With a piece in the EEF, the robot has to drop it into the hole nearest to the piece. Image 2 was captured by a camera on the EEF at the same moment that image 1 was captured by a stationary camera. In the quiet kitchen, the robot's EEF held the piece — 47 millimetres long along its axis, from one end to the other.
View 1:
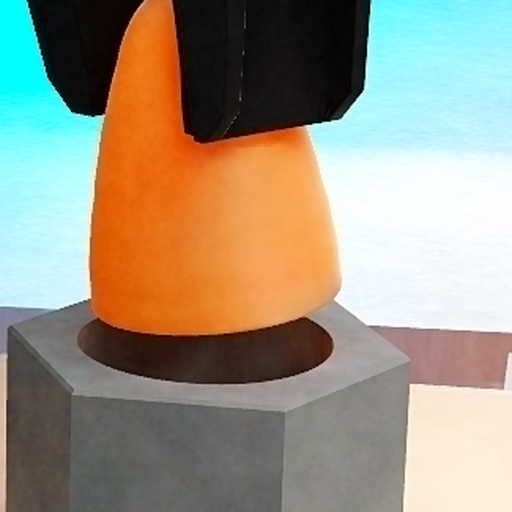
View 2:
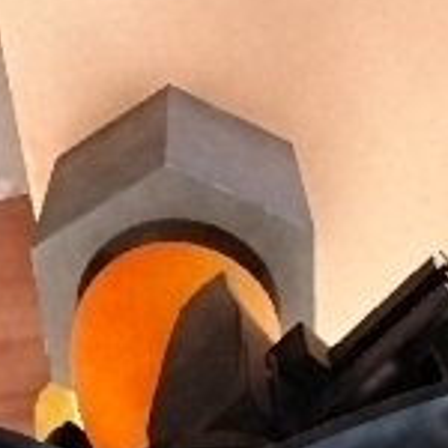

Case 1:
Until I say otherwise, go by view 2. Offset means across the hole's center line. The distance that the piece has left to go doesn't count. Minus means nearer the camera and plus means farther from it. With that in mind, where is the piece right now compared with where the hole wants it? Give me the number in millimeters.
+1.5 mm
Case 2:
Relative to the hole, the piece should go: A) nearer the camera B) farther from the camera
A
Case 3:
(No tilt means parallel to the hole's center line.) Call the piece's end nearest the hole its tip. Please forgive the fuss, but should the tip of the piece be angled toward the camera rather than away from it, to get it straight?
Yes
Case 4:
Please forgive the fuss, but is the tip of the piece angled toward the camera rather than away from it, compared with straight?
No
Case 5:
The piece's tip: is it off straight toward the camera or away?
Away, by 7°.
